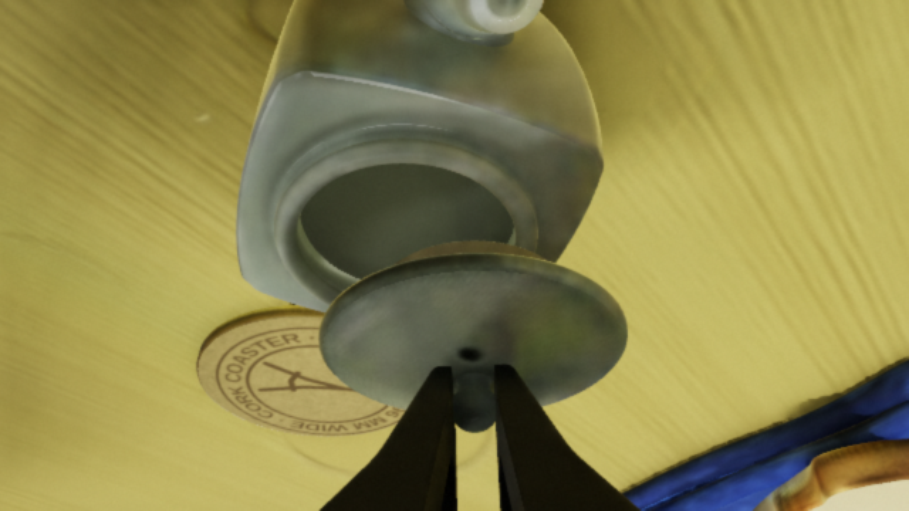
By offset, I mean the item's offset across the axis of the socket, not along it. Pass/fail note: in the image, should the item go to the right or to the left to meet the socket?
To the left
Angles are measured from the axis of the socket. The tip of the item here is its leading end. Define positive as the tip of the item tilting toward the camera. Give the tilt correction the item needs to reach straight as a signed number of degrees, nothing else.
-5
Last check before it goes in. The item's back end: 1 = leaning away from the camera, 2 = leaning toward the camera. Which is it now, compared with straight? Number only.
1
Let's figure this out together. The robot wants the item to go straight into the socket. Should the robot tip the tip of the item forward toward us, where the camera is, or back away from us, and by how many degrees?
Back away from us, 5 degrees.
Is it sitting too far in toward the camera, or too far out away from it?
Too far out away from it
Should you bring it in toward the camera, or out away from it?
In toward the camera
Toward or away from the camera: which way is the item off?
Away from the camera
